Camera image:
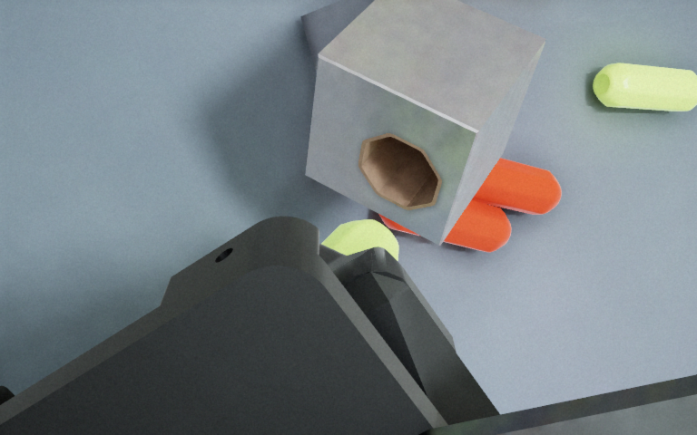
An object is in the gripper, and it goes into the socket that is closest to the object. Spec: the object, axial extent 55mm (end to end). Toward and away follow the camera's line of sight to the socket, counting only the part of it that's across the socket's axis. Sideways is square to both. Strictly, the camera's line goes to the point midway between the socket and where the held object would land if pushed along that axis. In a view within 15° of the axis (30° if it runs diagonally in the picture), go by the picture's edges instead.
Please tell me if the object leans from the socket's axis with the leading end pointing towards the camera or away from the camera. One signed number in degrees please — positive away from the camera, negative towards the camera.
-13
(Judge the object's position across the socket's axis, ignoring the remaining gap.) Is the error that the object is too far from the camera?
Yes
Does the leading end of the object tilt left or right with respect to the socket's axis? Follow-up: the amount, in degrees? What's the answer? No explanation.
6° right
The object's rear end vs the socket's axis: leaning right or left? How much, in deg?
6° left
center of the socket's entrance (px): (398, 173)
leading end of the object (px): (382, 235)
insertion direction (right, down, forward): [0.51, -0.62, 0.60]
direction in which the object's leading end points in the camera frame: [0.65, -0.65, 0.40]
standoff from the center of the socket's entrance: 13 mm
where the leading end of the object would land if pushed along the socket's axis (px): (406, 203)
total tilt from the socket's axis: 14°
